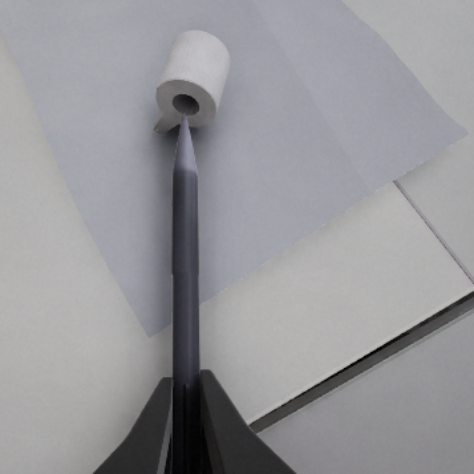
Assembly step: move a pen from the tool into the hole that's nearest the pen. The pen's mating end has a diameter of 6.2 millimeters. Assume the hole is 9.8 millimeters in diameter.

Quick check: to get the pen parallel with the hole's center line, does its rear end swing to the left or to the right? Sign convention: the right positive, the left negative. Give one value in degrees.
-15
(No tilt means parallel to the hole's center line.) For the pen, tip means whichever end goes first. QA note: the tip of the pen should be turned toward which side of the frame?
Right
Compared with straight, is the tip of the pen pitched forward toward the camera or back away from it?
The tip is pitched back away from the camera.
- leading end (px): x=184, y=113
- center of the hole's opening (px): x=185, y=105
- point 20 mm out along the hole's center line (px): x=170, y=152
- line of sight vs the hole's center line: 51°
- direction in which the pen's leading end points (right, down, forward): [-0.01, -0.96, 0.27]
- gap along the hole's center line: 1.9 mm
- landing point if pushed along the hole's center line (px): x=185, y=109
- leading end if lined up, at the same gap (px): x=184, y=109
